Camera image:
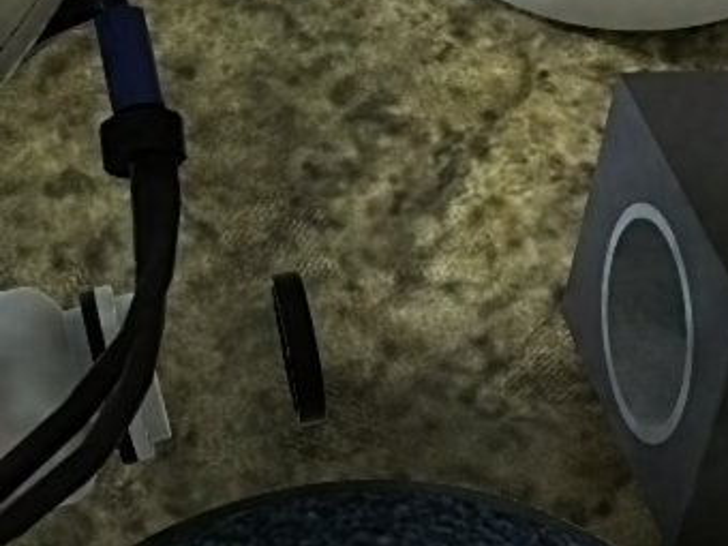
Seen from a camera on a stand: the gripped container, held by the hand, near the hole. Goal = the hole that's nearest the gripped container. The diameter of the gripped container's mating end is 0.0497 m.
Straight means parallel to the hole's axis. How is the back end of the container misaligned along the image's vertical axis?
Tilted down

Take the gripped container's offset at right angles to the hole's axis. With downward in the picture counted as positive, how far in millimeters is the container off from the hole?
+2.4 mm

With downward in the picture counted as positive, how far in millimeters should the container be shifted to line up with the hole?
-2.4 mm

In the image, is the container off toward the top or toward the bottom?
Bottom

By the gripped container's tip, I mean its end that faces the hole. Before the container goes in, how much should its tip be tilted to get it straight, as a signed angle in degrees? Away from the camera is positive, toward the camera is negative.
+12.0°

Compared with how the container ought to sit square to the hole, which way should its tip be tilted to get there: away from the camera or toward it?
Away from the camera
